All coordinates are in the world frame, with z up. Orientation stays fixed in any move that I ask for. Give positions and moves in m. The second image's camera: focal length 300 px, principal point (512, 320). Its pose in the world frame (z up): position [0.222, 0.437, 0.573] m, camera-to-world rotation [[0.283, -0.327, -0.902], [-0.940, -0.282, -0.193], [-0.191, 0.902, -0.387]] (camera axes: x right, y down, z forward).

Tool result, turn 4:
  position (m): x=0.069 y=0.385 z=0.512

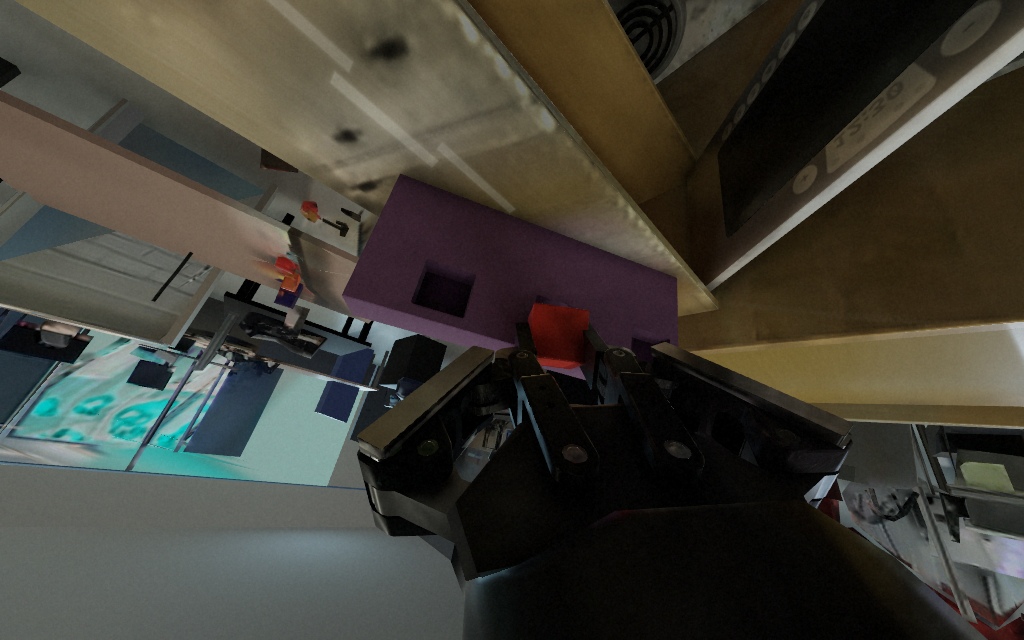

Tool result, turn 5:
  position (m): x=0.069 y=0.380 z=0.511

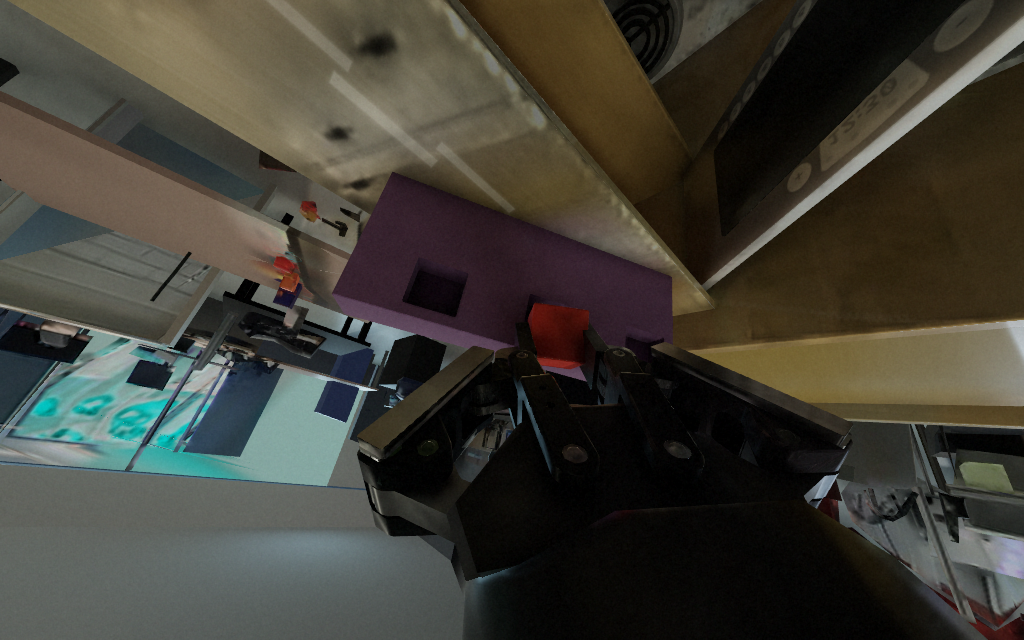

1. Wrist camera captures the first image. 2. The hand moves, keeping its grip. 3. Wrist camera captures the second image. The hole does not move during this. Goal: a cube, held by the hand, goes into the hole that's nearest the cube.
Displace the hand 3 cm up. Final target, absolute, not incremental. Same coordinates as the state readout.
x=0.069 y=0.380 z=0.541
